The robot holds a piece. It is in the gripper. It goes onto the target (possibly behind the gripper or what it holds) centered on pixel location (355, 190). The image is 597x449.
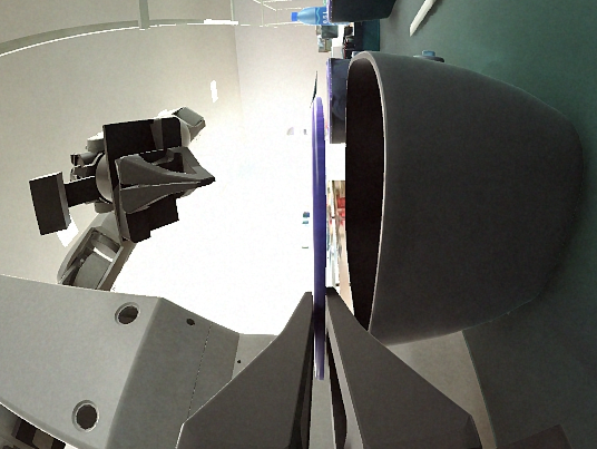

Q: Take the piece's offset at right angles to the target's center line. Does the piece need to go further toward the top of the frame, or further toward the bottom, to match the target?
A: Further toward the top
